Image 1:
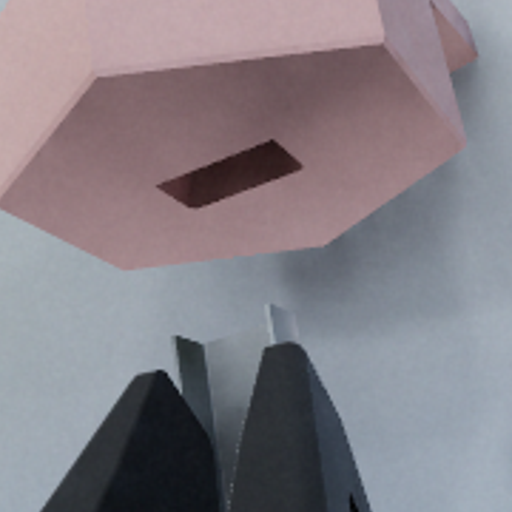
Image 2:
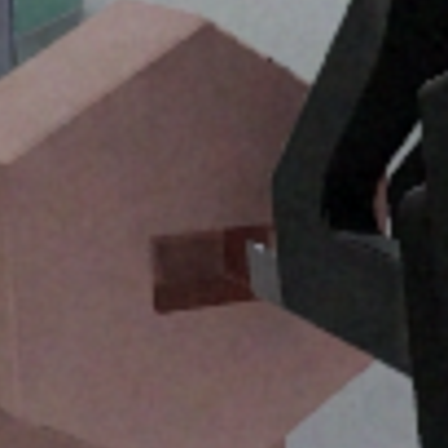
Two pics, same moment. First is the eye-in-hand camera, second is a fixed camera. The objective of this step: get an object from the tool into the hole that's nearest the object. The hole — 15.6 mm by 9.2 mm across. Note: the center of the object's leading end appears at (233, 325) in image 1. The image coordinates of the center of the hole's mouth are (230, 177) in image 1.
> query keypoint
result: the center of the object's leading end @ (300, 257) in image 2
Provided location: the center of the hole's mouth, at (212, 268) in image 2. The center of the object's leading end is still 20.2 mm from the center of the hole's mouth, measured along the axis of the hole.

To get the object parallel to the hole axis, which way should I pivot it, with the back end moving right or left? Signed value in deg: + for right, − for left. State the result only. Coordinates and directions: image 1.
1
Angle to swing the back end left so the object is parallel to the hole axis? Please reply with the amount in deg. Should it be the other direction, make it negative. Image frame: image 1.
-1
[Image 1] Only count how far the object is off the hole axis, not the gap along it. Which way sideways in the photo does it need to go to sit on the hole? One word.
right
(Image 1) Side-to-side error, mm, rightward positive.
-2.4 mm
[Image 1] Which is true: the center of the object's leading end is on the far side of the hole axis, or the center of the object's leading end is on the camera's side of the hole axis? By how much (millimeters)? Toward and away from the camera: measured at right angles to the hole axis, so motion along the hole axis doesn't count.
camera's side, 5.2 mm
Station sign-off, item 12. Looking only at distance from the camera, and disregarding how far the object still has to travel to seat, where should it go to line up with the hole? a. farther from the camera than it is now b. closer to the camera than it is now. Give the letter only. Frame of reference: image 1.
a
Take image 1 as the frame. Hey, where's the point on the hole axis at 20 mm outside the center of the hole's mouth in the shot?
(257, 336)
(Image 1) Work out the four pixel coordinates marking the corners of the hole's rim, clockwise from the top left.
(154, 186), (273, 139), (306, 168), (193, 210)
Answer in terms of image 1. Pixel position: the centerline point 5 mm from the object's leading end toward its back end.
(240, 370)
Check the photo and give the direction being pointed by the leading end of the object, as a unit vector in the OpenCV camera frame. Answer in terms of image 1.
[-0.12, -0.93, 0.35]
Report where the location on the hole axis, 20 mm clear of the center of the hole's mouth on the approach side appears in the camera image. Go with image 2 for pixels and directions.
(300, 309)
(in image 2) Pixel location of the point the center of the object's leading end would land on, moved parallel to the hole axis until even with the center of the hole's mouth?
(211, 220)
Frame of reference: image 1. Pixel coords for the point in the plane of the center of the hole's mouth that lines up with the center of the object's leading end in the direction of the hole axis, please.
(207, 159)
